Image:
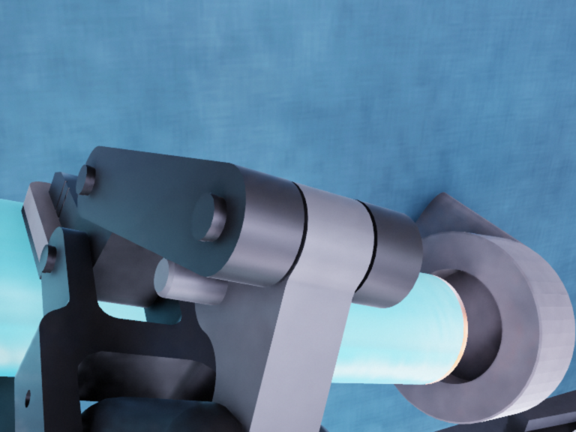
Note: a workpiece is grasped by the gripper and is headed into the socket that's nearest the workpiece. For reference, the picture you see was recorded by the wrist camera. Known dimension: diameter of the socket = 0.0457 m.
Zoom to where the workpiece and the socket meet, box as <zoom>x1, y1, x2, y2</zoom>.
<zoom>260, 162, 530, 432</zoom>
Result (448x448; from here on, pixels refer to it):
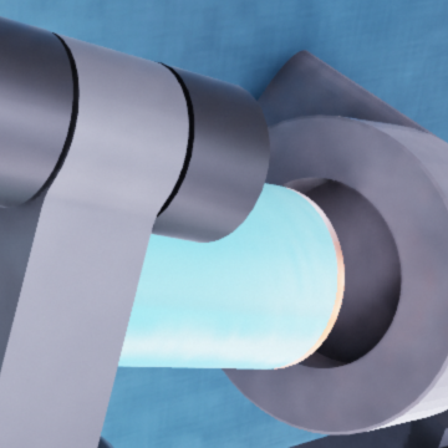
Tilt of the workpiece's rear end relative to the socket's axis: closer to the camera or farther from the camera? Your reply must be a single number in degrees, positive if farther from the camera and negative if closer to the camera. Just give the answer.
5.3
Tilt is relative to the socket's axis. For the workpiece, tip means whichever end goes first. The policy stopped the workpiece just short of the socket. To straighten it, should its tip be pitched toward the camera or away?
Its tip should be pitched away from the camera.
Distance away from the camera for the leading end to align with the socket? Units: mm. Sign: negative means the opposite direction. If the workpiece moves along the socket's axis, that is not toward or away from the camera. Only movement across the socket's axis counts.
0
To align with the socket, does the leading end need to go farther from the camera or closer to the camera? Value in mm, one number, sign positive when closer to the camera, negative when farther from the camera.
0
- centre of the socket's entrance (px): (313, 271)
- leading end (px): (270, 276)
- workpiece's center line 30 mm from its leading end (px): (180, 267)
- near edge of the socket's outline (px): (400, 268)
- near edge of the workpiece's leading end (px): (346, 272)
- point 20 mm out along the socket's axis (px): (266, 273)
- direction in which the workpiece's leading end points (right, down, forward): [0.77, 0.17, 0.61]
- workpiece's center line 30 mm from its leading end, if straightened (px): (190, 279)
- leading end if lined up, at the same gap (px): (271, 273)
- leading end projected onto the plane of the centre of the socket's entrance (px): (313, 274)
